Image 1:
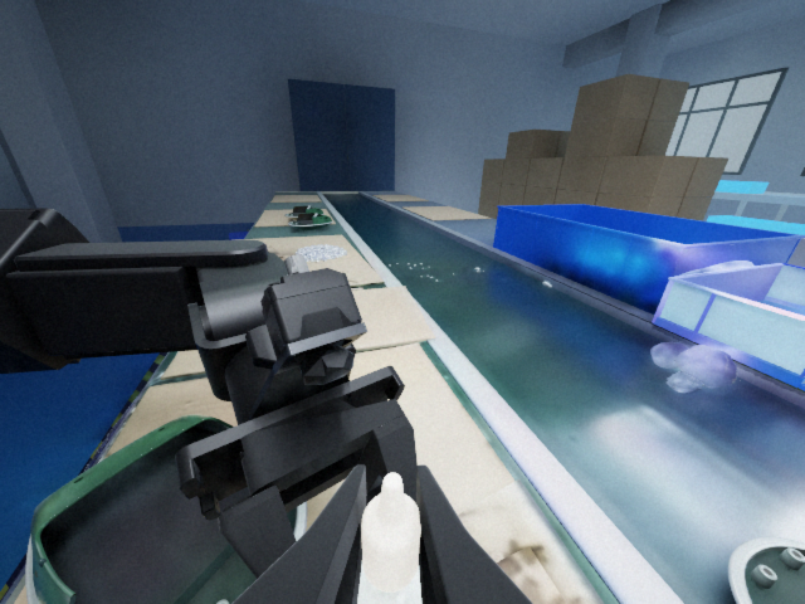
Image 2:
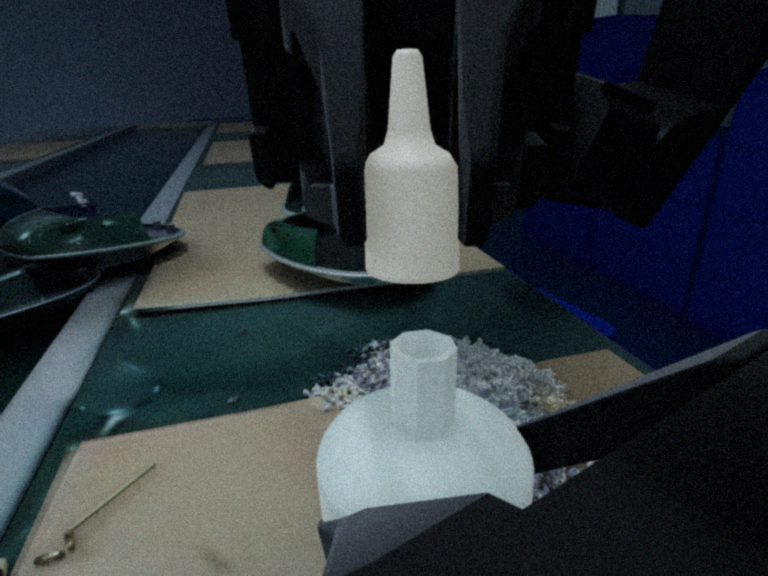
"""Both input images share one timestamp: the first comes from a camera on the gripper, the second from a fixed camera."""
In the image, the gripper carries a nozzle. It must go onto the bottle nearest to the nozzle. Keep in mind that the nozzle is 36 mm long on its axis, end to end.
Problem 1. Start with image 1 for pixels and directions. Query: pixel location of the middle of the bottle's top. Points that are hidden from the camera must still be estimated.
(385, 576)

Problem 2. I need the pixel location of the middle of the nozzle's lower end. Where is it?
(390, 555)

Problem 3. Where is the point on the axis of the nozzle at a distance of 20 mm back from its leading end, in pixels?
(389, 515)

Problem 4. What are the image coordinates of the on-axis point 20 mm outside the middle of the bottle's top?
(384, 540)

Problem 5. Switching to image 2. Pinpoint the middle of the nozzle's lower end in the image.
(412, 267)

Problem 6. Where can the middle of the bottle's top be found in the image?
(423, 345)

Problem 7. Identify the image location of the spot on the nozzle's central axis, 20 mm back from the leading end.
(412, 155)

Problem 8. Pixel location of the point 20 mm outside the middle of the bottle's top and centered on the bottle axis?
(422, 246)

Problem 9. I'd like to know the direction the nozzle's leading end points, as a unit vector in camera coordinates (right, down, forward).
[0.02, 0.93, 0.36]

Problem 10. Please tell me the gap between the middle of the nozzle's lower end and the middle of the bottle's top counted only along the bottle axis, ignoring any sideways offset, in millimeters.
15.4

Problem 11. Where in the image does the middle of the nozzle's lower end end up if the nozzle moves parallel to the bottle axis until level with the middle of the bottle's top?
(413, 341)

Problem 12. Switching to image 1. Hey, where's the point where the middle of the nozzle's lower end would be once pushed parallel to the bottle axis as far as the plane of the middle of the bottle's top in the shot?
(390, 582)

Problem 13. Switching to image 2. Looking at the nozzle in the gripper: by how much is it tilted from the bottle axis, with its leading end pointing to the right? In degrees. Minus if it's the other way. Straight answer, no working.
-1

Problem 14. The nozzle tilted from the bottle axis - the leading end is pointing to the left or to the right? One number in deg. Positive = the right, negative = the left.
-1

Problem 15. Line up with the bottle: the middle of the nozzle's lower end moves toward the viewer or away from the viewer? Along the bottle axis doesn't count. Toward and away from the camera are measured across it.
Toward

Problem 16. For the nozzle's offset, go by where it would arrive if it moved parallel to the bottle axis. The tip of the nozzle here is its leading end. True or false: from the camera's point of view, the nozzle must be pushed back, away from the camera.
False

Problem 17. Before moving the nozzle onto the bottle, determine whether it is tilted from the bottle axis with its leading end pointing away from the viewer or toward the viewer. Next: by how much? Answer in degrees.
2 degrees toward

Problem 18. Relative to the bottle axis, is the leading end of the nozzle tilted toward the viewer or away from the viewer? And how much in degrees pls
2 degrees toward

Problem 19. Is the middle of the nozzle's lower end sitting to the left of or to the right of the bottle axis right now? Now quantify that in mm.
1.9 mm left

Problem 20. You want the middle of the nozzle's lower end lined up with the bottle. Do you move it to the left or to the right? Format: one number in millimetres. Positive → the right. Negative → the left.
1.9

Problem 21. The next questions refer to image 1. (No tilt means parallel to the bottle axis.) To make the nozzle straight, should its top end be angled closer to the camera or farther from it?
It should be angled farther from the camera.

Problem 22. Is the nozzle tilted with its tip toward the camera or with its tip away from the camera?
It's tilted 2° with its tip away from the camera.
